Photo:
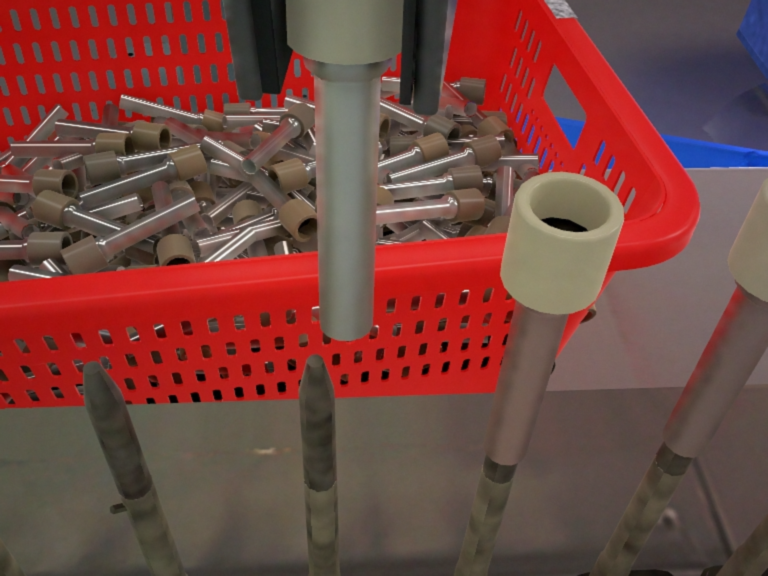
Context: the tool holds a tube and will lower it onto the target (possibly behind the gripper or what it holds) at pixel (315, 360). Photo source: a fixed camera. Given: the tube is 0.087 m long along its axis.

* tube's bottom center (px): (346, 323)
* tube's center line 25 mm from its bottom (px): (346, 232)
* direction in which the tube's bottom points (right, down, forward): [-0.03, 0.79, 0.62]
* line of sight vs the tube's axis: 49°
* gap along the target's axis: 10 mm
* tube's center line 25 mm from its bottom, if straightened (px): (346, 242)
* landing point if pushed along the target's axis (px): (346, 350)

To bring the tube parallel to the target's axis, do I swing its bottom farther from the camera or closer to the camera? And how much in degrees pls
8° farther

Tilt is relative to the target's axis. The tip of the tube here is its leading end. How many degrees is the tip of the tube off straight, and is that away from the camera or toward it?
8°, toward the camera

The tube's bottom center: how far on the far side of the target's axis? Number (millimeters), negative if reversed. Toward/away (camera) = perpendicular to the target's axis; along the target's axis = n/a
3

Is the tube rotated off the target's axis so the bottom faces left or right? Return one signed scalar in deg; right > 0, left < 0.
0

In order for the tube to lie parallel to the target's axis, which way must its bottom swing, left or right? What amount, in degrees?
0°
